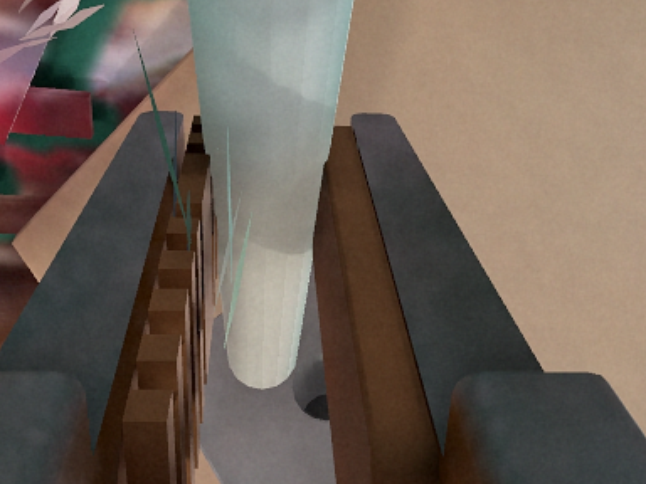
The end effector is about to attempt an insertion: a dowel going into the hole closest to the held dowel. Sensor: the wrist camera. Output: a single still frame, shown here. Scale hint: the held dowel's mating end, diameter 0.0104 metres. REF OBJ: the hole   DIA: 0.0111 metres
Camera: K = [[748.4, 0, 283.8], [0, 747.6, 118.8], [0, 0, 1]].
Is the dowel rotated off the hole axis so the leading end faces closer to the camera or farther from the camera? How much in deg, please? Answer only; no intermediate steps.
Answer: Farther, 6 deg
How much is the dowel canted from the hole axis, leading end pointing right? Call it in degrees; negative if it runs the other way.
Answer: -6
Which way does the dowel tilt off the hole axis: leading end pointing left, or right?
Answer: Left
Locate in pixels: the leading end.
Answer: x=262, y=354
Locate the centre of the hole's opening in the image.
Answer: x=325, y=385
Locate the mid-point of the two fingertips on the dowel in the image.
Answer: x=266, y=190
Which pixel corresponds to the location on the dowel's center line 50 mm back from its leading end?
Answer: x=266, y=208
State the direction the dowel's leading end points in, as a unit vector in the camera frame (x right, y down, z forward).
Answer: [-0.03, 0.55, 0.84]
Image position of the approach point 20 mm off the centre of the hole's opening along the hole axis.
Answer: x=320, y=340
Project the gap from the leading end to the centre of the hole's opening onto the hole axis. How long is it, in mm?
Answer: 15 mm
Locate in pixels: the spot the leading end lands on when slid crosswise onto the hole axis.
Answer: x=321, y=353
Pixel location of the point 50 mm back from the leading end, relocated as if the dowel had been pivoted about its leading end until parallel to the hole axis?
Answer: x=209, y=174
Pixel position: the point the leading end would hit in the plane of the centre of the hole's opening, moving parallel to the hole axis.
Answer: x=271, y=387
